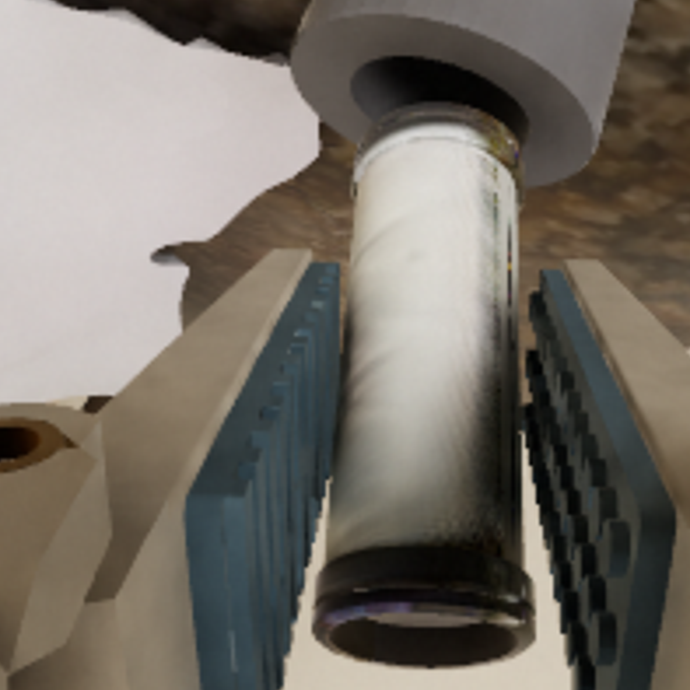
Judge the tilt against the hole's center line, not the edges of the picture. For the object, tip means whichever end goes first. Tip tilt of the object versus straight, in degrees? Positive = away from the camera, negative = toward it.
+20°

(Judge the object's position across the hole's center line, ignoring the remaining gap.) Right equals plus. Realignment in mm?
-2 mm

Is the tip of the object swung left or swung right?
It's swung left.

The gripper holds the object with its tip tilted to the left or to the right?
The tip is tilted to the left.

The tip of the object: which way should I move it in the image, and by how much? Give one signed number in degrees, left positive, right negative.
-11°
